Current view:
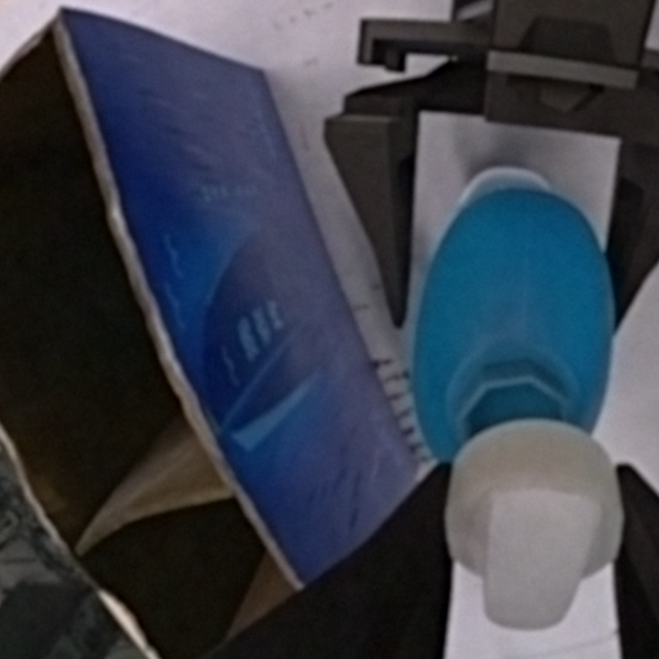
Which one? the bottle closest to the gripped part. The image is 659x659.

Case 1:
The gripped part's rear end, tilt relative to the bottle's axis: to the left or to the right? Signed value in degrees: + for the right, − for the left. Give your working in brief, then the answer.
Leading end at [533, 482]
20 mm back along its center line: [533, 565]
If it were straight, that would be at [542, 548]
The difference has a component of 10.4 px to the left
At about 6.05 px/mm, that's 10.4 / 6.05 = 1.7 mm
Its rear end leans asin(1.7 / 20) = 5° that way, so its leading end points to the right
Answer: -5
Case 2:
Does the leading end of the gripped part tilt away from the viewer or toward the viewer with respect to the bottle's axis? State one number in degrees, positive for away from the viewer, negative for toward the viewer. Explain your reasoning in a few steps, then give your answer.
Leading end at [533, 482]
20 mm back along its center line: [533, 565]
If it were straight, that would be at [542, 548]
The difference has a component of 17.8 px away from the viewer
At about 4.47 px/mm, that's 17.8 / 4.47 = 4.0 mm
Its rear end leans asin(4.0 / 20) = 12° that way, so its leading end points toward the viewer
Answer: -12
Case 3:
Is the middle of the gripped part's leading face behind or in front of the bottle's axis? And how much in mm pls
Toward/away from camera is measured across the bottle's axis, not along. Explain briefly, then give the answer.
Leading end at [533, 482], bottle at [516, 431]
Gap along the axis ≈ 16.5 mm
Pushed straight on, it lands at [528, 441]
Its miss has a component of 11.6 px away from the viewer
Scale that way ≈ 4.02 px/mm
Offset = 11.6 / 4.02 = 2.9 mm
Answer: behind, 2.9 mm
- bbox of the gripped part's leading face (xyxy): [452, 419, 615, 534]
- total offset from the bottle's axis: 3.7 mm
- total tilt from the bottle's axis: 13 degrees
